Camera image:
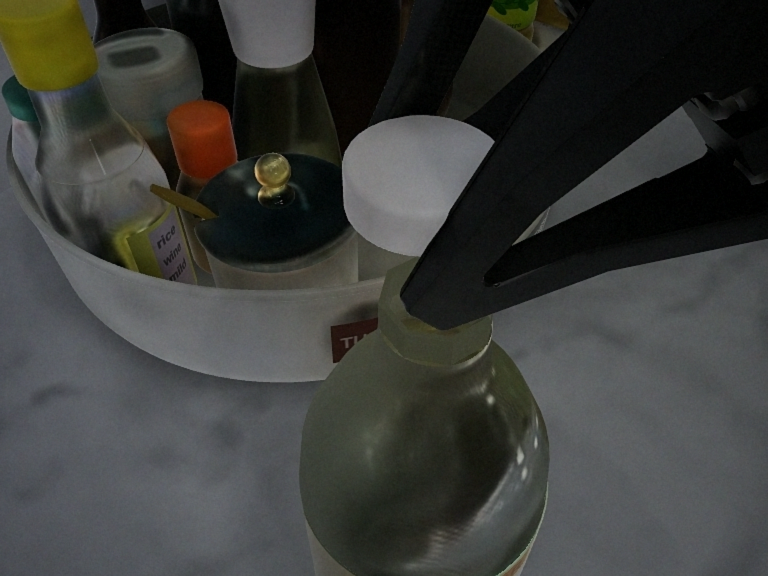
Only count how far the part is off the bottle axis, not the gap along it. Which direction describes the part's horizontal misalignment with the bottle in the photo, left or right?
Left

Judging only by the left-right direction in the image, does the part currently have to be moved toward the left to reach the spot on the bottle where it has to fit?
No

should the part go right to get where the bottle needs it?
yes

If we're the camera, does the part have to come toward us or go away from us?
toward us
